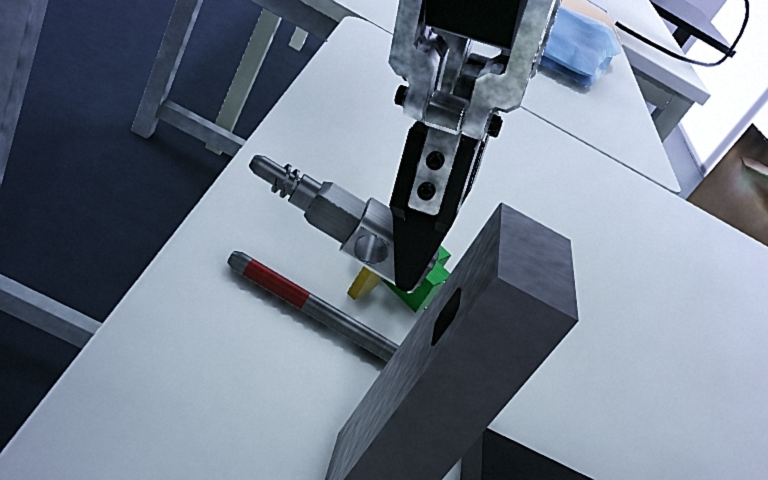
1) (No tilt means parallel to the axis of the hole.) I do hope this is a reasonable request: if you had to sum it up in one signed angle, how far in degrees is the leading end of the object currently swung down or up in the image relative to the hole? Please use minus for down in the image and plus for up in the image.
-3°
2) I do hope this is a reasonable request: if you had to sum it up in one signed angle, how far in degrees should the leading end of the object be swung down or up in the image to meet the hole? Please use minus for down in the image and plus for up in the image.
+3°
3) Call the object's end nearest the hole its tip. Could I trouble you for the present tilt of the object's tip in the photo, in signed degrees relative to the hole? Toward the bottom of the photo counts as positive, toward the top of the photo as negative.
+3°
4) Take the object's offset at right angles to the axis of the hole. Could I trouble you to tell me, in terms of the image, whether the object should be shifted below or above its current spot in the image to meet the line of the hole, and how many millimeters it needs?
Below, 11 mm
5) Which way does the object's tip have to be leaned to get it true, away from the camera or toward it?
Toward
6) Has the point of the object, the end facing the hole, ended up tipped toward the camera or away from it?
Away from it
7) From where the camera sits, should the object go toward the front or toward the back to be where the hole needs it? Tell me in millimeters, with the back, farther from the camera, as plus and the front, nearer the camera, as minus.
-9 mm
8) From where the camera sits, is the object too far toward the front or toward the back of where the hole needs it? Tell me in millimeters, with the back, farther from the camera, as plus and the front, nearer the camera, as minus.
+9 mm
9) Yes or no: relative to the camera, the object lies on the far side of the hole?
Yes
